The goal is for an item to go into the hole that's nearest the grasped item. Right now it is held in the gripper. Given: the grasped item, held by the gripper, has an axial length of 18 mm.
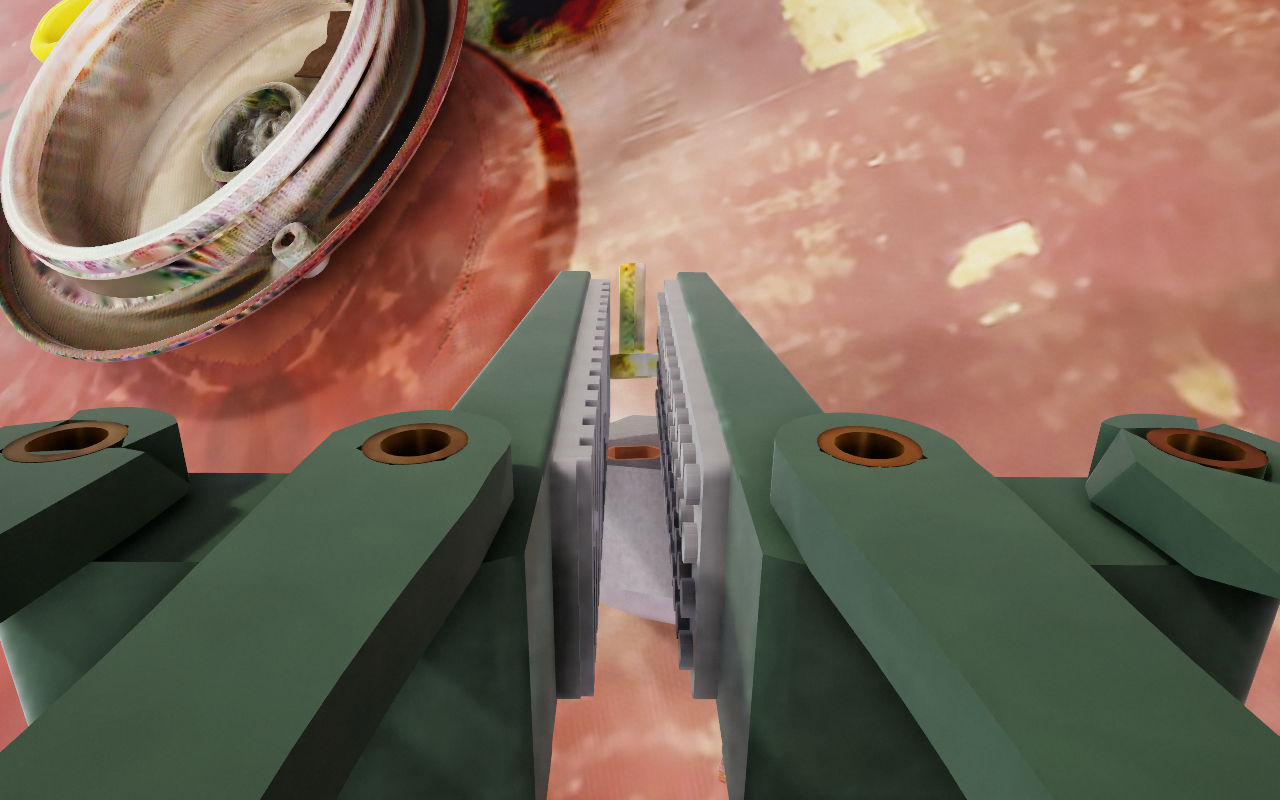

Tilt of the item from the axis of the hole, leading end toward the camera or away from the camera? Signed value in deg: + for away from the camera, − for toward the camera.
-7

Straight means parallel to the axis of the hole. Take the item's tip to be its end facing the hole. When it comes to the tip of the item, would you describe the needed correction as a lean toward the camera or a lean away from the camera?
Away

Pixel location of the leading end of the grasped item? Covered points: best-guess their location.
[632, 378]

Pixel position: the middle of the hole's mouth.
[632, 452]

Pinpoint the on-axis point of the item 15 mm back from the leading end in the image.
[628, 281]

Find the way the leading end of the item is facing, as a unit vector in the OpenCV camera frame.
[0.04, 1.00, 0.03]

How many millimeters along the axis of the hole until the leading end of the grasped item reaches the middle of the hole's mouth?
11.5 mm

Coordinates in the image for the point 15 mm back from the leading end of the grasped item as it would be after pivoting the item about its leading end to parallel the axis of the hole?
[628, 281]

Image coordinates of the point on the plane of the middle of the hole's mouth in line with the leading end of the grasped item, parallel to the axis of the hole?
[634, 451]

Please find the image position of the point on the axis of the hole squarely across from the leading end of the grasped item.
[630, 379]
